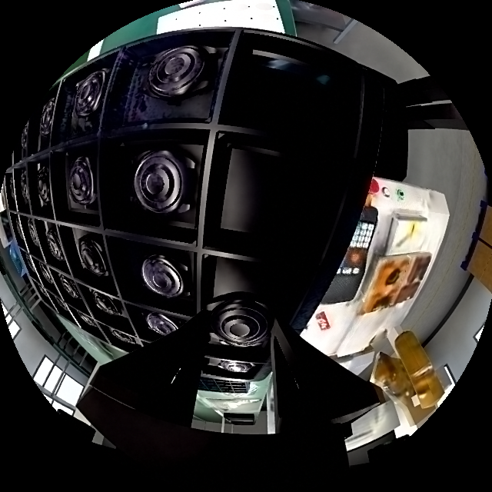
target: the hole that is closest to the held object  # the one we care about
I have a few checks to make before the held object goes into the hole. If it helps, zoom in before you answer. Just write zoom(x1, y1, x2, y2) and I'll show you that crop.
zoom(170, 200, 390, 420)
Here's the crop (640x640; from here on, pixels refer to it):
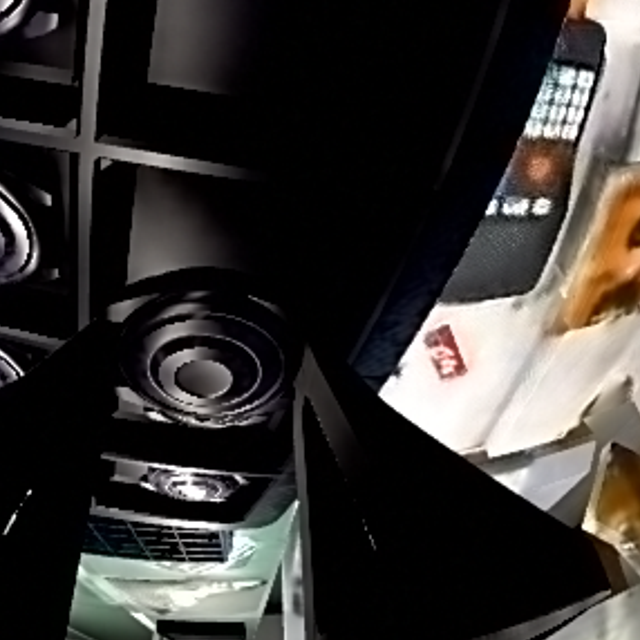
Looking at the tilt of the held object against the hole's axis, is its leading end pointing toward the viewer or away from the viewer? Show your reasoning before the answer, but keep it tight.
Leading end at (207, 335)
10 mm back along its center line: (204, 369)
If it were straight, that would be at (205, 372)
The difference has a component of 2.9 px toward the viewer
At about 2.83 px/mm, that's 2.9 / 2.83 = 1.0 mm
Its tail end leans asin(1.0 / 10) = 6° that way, so its leading end points away from the viewer
Answer: Away
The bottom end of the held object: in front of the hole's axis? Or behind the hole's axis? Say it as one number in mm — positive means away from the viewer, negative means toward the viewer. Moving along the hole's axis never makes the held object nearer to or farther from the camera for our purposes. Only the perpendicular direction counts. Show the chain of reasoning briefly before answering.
Leading end at (207, 335), hole at (241, 295)
Gap along the axis ≈ 9.4 mm
Pushed straight in, it lands at (209, 305)
Its miss has a component of 9.8 px away from the viewer
Scale that way ≈ 3.01 px/mm
Offset = 9.8 / 3.01 = 3.3 mm
Answer: 3.3
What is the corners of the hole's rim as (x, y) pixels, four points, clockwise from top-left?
(95, 157), (429, 208), (340, 381), (90, 351)
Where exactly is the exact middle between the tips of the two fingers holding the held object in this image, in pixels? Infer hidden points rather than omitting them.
(206, 343)
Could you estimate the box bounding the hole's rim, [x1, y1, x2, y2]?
[90, 157, 429, 381]
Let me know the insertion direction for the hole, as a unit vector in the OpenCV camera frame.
[0.02, -0.46, 0.89]
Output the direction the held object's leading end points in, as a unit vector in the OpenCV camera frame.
[0.03, -0.36, 0.93]
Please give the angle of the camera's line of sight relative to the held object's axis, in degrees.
44
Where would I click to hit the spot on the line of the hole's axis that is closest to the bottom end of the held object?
(241, 326)
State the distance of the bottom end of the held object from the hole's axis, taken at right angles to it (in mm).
7.9
